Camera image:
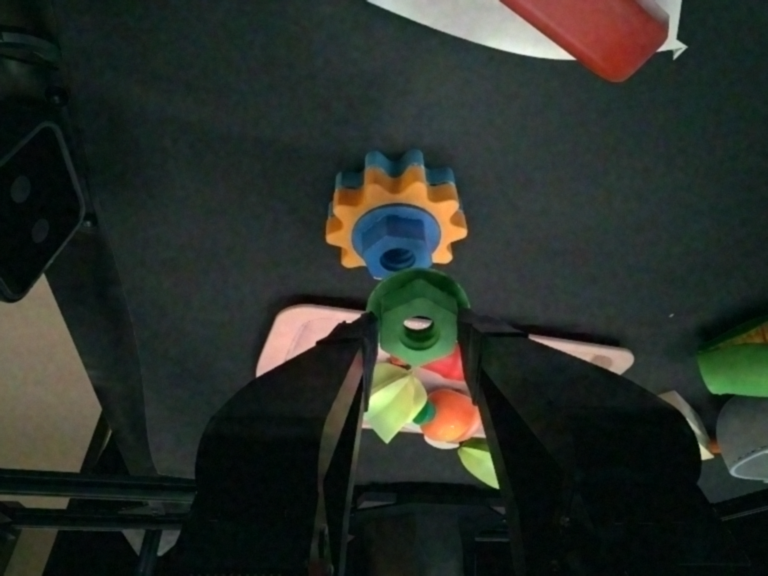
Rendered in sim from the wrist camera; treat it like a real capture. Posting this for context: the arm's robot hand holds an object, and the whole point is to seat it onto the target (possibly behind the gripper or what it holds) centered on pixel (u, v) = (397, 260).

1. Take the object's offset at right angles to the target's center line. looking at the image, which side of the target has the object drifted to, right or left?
right
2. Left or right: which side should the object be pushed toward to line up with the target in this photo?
left
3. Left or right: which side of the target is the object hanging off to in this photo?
right
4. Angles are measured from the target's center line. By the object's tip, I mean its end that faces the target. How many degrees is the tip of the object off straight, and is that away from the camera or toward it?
23°, away from the camera
